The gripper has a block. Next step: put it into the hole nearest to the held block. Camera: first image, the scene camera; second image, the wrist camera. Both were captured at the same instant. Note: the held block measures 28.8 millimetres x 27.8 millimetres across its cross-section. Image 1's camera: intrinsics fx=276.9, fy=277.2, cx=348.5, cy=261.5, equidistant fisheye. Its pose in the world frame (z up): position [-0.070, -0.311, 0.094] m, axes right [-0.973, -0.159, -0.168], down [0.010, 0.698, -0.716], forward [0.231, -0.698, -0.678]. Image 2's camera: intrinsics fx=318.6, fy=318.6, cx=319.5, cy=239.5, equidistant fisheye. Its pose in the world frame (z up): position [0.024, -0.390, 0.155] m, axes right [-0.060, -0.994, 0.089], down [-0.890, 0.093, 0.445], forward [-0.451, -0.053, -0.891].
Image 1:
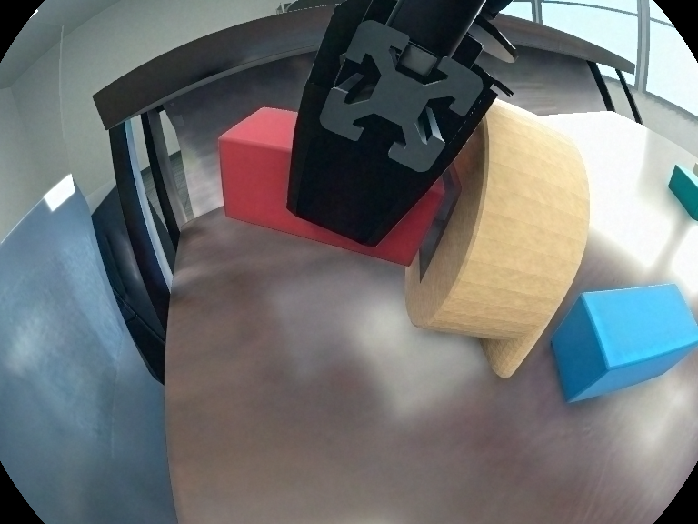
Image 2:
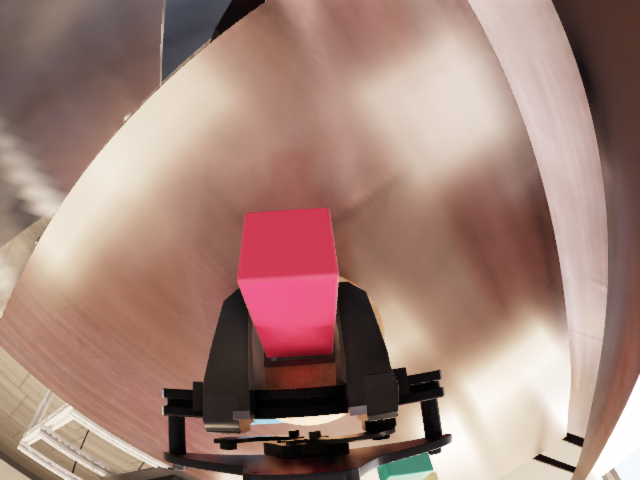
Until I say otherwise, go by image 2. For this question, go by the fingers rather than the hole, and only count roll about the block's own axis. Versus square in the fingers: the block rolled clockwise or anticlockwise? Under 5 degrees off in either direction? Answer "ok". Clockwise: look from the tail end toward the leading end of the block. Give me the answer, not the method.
ok
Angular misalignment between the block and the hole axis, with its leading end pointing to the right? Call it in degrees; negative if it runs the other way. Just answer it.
-1
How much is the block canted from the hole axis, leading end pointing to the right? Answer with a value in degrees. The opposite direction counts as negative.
-1
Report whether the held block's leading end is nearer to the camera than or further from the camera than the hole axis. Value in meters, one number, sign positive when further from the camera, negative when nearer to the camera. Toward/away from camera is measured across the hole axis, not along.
-0.0004
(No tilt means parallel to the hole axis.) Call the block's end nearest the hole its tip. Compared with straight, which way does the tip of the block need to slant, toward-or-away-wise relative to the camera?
Toward the camera
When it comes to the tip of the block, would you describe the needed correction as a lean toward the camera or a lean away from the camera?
Toward
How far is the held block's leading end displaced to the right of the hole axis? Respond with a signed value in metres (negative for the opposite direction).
-0.0020
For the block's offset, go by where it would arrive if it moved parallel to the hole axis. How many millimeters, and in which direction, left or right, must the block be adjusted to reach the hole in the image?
2.0 mm, right
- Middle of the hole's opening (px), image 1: [434, 206]
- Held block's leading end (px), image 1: [426, 206]
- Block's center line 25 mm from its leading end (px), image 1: [347, 183]
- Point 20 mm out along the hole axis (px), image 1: [372, 192]
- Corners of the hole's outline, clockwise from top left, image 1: [441, 147], [456, 192], [422, 271], [419, 215]
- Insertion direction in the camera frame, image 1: [0.98, 0.19, -0.03]
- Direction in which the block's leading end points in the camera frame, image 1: [0.96, 0.27, 0.02]
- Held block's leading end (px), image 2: [298, 328]
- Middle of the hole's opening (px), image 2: [303, 330]
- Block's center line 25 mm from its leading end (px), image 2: [294, 300]
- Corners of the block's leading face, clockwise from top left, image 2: [267, 304], [327, 300], [333, 354], [267, 358]
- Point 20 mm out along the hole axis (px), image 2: [299, 306]
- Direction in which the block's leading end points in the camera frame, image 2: [0.00, 0.67, 0.75]
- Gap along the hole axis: 0.0029 m
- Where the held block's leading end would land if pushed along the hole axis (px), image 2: [298, 332]
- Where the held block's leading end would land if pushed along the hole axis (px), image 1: [435, 208]
